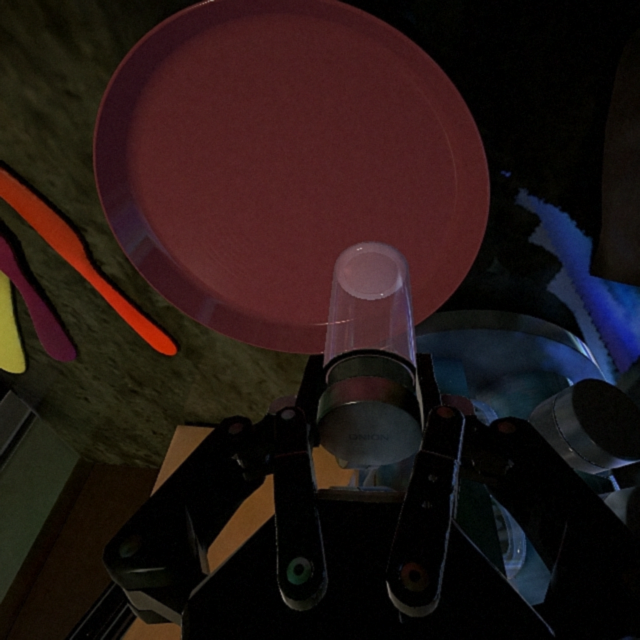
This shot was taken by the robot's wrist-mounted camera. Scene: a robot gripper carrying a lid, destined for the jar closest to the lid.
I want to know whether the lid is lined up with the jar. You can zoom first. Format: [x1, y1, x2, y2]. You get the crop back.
[280, 320, 430, 470]
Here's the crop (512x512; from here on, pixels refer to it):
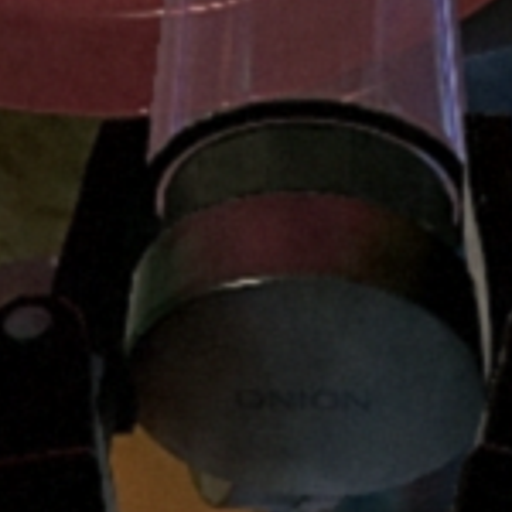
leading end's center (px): x=302, y=311
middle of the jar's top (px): x=304, y=275
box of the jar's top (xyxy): [157, 187, 458, 352]
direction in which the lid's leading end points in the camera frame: [0.11, -0.62, 0.77]
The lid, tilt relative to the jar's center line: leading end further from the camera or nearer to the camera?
further
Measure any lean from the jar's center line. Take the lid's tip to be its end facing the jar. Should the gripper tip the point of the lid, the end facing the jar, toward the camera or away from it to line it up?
Toward the camera
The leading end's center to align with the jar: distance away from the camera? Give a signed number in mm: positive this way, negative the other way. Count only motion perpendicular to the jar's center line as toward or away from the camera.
-3.1
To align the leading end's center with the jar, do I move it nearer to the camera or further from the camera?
nearer
